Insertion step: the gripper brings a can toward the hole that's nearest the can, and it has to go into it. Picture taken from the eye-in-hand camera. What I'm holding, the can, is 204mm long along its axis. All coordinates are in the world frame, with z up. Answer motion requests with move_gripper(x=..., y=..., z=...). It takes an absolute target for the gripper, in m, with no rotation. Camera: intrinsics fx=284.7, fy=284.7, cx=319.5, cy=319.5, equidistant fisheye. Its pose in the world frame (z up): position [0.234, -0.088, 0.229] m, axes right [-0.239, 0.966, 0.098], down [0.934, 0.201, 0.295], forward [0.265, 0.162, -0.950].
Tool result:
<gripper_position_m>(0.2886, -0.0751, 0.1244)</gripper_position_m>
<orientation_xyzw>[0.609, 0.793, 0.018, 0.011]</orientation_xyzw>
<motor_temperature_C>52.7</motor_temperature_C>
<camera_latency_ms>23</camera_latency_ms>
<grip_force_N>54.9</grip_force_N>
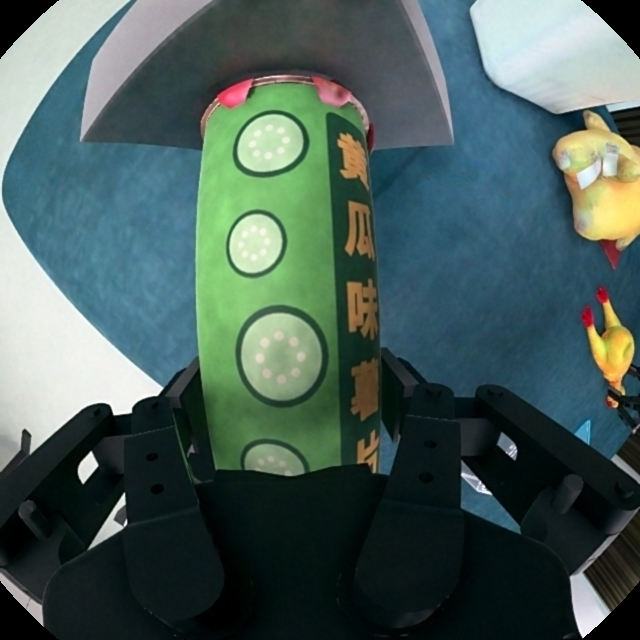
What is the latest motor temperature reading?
52.7 C
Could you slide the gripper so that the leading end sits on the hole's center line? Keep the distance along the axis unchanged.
move_gripper(x=0.2897, y=-0.0789, z=0.1210)
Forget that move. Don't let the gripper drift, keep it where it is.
move_gripper(x=0.2886, y=-0.0751, z=0.1244)
